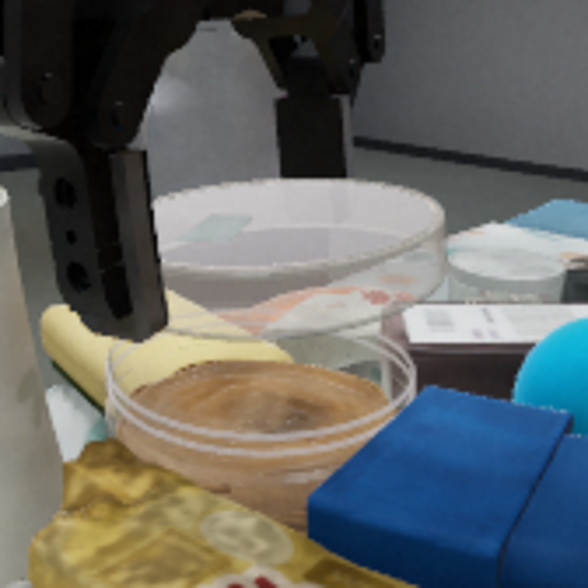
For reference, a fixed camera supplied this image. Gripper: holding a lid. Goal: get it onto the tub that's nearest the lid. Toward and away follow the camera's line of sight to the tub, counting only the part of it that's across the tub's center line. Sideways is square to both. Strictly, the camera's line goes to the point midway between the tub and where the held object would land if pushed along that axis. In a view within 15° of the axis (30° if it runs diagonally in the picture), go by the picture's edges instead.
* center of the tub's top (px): (260, 360)
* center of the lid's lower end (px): (279, 272)
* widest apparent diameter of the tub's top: 313 px
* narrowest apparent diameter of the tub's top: 127 px
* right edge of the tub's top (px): (414, 361)
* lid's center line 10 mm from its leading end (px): (275, 233)
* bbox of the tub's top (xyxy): [103, 308, 416, 435]
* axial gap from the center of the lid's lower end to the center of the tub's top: 24 mm
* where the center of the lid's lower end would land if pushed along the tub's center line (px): (280, 364)

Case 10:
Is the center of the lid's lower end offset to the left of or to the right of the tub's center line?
right

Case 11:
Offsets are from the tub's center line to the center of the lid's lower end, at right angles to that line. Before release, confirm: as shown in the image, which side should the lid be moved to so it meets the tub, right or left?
Left

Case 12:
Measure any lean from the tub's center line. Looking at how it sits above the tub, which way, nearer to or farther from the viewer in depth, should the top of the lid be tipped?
Away from the viewer

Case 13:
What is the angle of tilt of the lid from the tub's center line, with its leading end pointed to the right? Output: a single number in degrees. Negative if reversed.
6

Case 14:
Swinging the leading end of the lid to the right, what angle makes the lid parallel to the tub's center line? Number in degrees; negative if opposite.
-6
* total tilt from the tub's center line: 7°
